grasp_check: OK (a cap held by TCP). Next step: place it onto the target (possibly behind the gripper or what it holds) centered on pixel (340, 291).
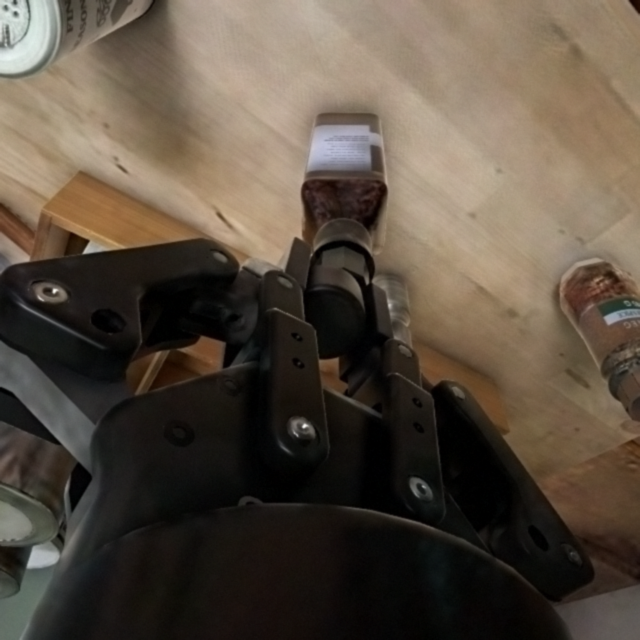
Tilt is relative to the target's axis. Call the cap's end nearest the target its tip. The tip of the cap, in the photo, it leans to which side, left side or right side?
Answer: left
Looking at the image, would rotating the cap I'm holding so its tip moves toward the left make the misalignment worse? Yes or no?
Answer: Yes
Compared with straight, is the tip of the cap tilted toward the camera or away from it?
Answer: The tip is tilted 13° away from the camera.
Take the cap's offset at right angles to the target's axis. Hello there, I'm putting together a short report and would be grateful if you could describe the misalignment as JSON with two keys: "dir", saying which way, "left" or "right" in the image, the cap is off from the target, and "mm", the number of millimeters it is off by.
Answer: {"dir": "left", "mm": 6}
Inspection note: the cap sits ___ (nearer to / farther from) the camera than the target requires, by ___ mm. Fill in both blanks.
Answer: Nearer to, 5 mm
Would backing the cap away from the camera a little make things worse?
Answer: No
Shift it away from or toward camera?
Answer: Away
